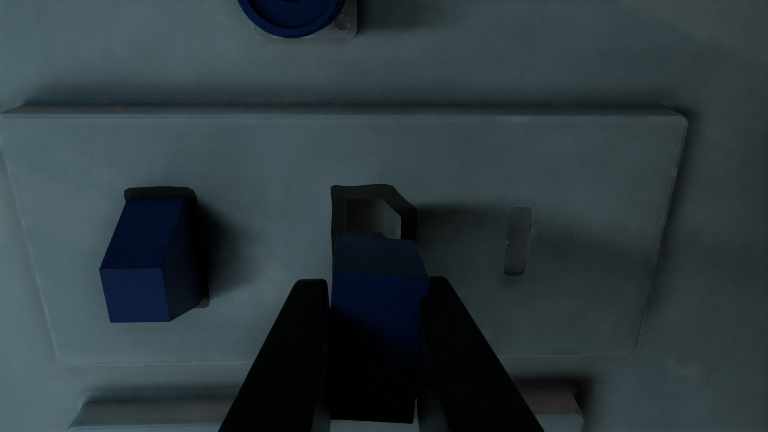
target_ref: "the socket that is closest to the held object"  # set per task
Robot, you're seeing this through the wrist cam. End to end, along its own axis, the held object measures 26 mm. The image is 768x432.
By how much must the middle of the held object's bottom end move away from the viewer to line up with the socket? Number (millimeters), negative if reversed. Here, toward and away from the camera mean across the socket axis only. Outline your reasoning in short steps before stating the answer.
Leading end at [367, 276], socket at [373, 245]
Gap along the axis ≈ 6.4 mm
Pushed straight in, it lands at [366, 259]
Its miss has a component of 14.0 px away from the viewer
Scale that way ≈ 4.84 px/mm
Offset = 14.0 / 4.84 = 2.9 mm
=> -2.9
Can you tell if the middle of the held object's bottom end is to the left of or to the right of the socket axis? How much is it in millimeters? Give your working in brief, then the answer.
Leading end at [367, 276], socket at [373, 245]
Gap along the axis ≈ 6.4 mm
Pushed straight in, it lands at [366, 259]
Its miss has a component of 7.9 px to the left
Scale that way ≈ 5.41 px/mm
Offset = 7.9 / 5.41 = 1.5 mm
=> 1.5 mm left
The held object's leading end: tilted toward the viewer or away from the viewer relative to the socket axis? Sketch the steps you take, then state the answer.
Leading end at [367, 276]
20 mm back along its center line: [370, 328]
If it were straight, that would be at [371, 346]
The difference has a component of 16.4 px toward the viewer
At about 5.95 px/mm, that's 16.4 / 5.95 = 2.8 mm
Its rear end leans asin(2.8 / 20) = 8° that way, so its leading end points away from the viewer
=> Away
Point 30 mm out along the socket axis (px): [381, 343]
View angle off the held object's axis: 21 degrees
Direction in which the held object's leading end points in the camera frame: [-0.05, -0.26, 0.97]
